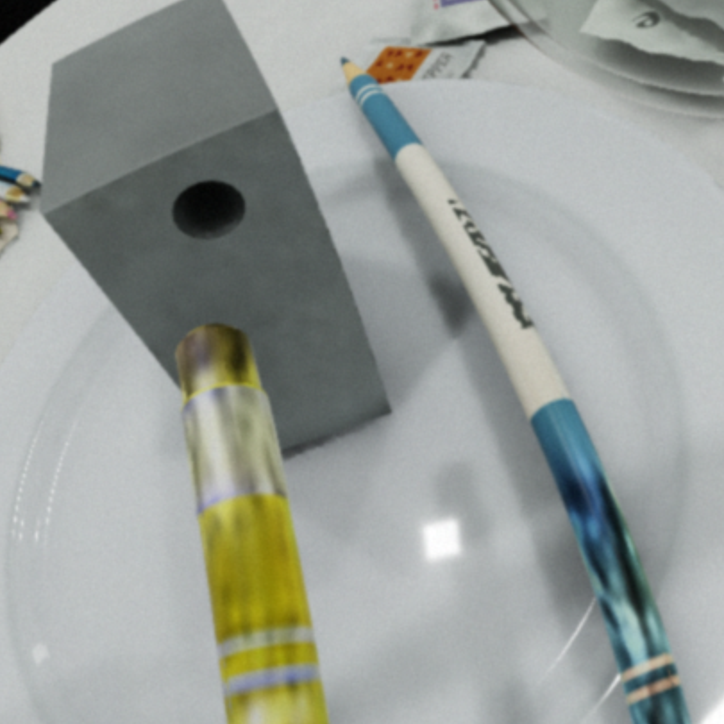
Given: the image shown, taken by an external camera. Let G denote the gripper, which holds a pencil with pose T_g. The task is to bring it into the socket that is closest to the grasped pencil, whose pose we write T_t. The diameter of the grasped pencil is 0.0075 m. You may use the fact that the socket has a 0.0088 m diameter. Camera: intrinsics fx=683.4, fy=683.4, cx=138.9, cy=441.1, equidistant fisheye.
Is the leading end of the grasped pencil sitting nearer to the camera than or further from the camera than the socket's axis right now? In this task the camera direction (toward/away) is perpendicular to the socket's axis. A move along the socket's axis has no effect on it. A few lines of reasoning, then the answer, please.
Leading end at (211, 341), socket at (209, 211)
Gap along the axis ≈ 25.4 mm
Pushed straight in, it lands at (181, 183)
Its miss has a component of 32.6 px nearer to the camera
Scale that way ≈ 6.74 px/mm
Offset = 32.6 / 6.74 = 4.8 mm
=> nearer
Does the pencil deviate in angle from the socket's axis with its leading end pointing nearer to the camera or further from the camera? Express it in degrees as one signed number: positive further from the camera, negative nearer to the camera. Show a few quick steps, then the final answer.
If it were straight, the pencil would be seen about 48° from end-on
It's seen about 54° from end-on
Its rear end leans 54 - 48 = 6° further from the camera, so its leading end points nearer to the camera
=> -6
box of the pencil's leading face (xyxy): [174, 317, 248, 362]
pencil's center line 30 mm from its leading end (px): (271, 680)
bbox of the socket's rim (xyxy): [172, 180, 245, 239]
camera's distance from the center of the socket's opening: 8.4 cm
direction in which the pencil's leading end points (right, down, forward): [-0.10, -0.88, 0.47]
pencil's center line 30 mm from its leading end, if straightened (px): (263, 672)
